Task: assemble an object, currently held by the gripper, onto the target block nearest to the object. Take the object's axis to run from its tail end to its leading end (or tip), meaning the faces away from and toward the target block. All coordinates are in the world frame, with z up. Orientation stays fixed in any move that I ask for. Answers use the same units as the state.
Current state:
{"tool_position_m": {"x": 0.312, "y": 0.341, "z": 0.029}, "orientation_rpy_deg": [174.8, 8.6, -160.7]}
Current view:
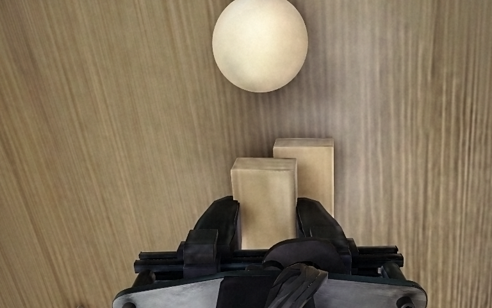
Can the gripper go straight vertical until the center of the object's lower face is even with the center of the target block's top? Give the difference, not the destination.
{"x": 0.000, "y": 0.000, "z": -0.006}
